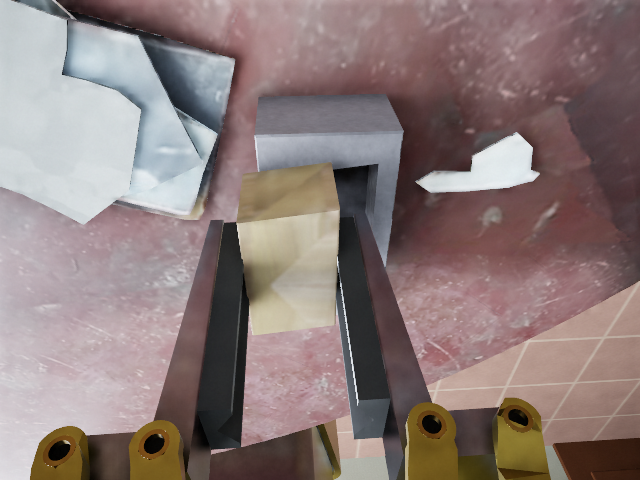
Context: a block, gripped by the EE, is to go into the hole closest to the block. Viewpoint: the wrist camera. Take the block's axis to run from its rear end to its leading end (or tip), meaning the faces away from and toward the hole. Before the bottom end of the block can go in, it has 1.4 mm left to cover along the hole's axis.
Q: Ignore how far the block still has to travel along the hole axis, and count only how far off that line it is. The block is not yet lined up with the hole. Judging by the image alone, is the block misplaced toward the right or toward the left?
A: Toward the left
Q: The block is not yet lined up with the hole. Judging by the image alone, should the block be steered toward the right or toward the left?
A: Toward the right
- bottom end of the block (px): (289, 226)
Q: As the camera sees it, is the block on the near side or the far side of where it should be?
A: the near side
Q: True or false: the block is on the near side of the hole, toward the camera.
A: True
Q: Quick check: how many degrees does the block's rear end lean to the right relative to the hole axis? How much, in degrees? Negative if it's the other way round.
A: 0
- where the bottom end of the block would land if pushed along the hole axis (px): (289, 224)
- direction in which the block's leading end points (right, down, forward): [-0.07, -0.63, 0.78]
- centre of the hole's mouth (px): (331, 228)
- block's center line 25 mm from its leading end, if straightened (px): (291, 272)
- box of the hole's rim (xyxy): [287, 163, 378, 282]
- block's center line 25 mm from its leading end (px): (291, 272)
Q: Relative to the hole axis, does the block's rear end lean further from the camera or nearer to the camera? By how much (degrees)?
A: 0 degrees
